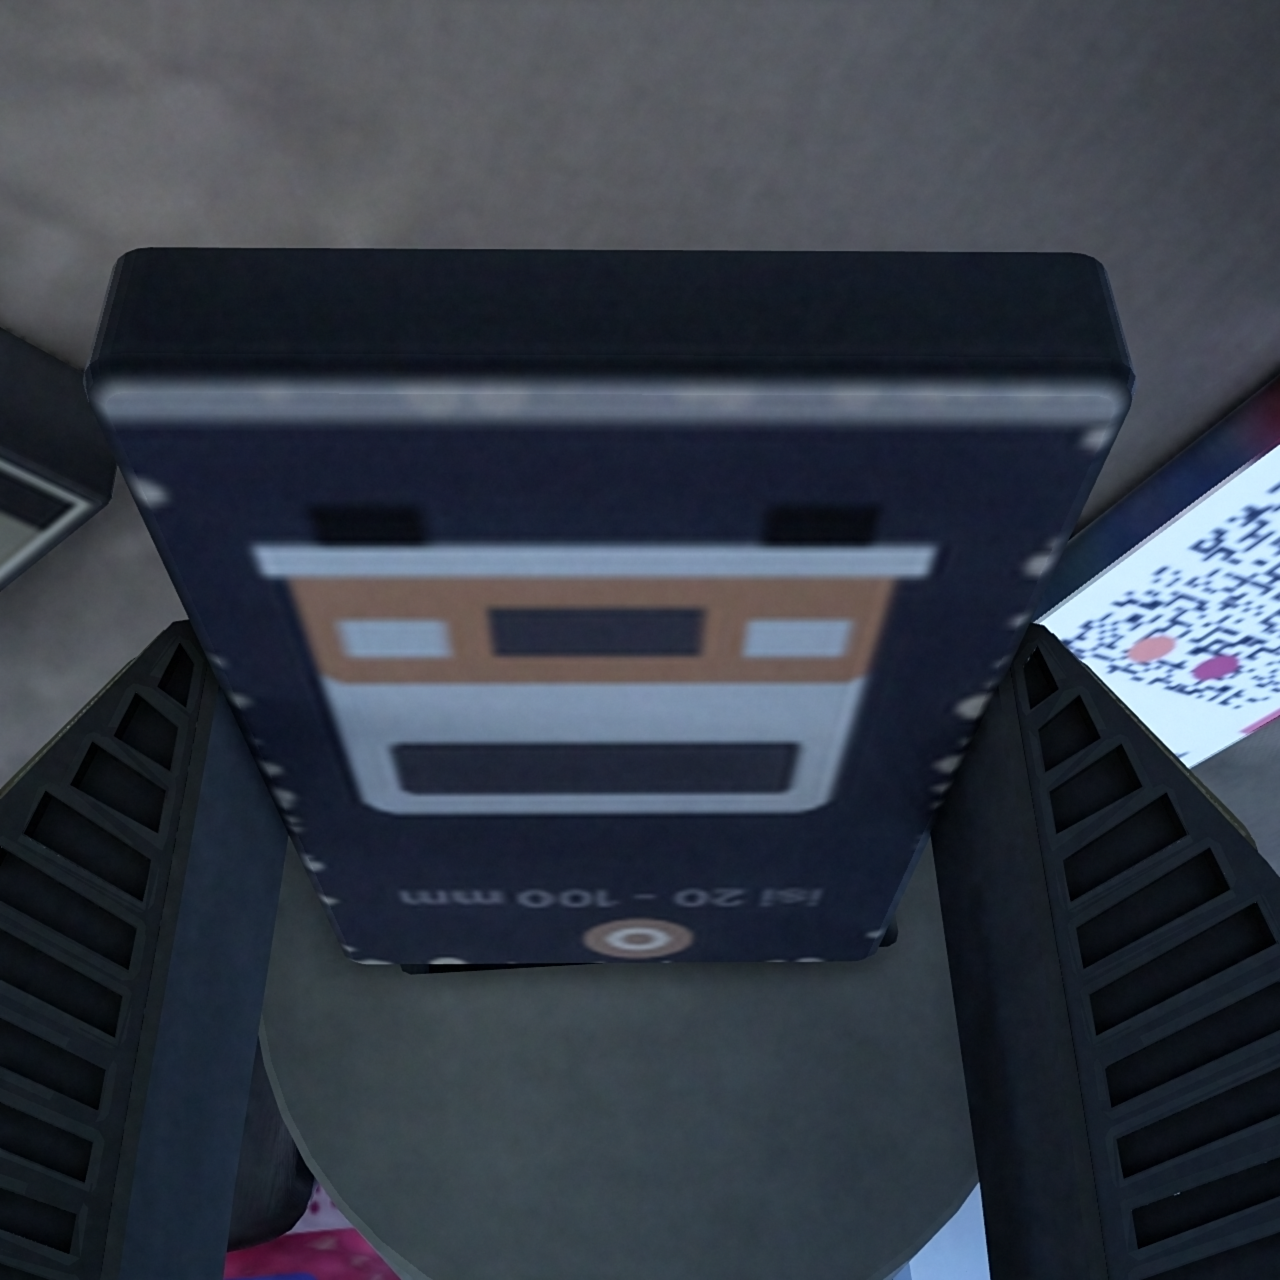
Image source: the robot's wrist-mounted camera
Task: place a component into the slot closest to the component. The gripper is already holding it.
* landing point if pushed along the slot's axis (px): (613, 964)
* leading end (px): (611, 925)
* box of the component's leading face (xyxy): [348, 883, 872, 969]

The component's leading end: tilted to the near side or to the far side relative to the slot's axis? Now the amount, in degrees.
1° to the far side

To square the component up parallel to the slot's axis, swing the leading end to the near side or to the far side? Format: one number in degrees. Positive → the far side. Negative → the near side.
-1

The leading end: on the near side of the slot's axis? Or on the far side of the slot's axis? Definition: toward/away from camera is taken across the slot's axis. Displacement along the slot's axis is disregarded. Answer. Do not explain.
near side
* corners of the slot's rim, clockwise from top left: (401, 885), (885, 858), (900, 945), (398, 975)
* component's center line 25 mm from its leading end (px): (611, 833)
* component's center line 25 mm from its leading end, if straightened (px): (607, 831)

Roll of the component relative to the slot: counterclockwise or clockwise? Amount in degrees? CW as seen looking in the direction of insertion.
3° clockwise
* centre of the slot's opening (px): (647, 915)
